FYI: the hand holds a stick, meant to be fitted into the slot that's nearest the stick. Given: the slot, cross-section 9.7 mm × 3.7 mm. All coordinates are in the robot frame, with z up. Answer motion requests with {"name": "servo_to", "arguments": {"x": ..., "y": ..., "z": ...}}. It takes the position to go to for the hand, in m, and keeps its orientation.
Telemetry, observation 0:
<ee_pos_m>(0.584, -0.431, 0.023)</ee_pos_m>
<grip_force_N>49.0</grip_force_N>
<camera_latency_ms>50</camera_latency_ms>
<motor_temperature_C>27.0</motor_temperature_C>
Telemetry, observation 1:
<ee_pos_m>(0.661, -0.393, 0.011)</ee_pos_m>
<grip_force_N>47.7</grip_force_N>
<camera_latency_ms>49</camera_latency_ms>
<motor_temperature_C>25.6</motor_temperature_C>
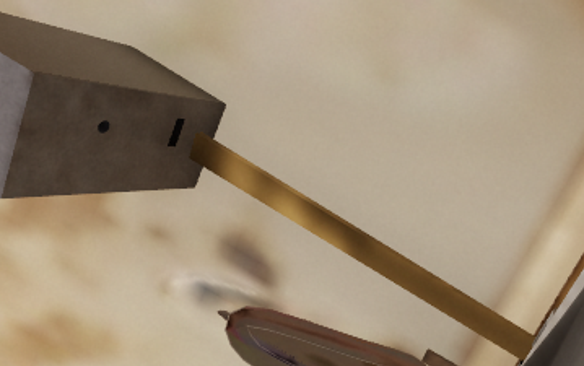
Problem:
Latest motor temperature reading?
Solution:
25.6 C
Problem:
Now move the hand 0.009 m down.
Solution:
{"name": "servo_to", "arguments": {"x": 0.661, "y": -0.393, "z": 0.002}}
